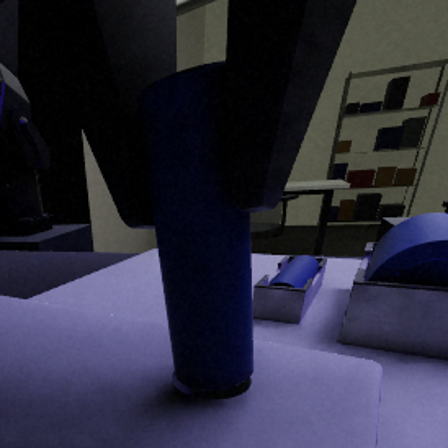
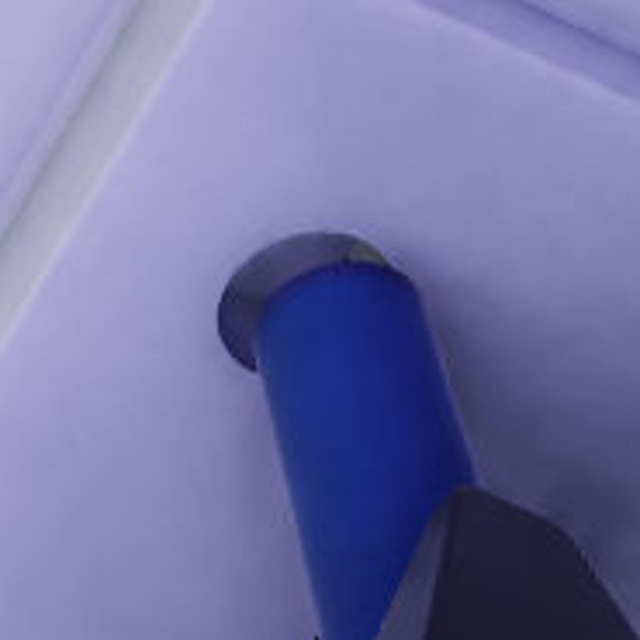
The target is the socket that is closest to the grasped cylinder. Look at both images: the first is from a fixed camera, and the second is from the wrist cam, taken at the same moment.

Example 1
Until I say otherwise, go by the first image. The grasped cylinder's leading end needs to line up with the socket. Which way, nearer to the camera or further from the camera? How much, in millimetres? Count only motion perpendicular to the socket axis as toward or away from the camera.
Further, 2 mm

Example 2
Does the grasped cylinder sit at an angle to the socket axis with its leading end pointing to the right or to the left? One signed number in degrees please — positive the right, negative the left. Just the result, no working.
8

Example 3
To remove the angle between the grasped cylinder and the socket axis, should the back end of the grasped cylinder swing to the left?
No

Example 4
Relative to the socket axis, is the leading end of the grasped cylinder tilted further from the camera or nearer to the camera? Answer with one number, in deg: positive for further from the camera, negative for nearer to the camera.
-1
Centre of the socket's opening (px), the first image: (210, 377)
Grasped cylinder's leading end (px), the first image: (213, 371)
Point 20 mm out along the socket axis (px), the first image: (216, 288)
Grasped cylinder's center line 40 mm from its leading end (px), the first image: (195, 155)
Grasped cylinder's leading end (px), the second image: (337, 322)
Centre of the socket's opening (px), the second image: (308, 309)
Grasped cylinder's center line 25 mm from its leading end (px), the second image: (394, 531)
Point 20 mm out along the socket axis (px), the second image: (360, 449)
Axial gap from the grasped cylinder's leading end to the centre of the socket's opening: 3 mm
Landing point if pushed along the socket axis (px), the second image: (331, 305)
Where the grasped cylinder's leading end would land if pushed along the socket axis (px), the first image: (212, 382)

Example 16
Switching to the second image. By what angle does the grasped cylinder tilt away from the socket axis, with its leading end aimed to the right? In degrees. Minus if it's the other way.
4

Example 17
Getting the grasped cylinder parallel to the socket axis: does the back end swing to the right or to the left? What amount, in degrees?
Right, 4°

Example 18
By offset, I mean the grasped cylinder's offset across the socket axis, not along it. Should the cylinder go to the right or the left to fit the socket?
It should go to the left.
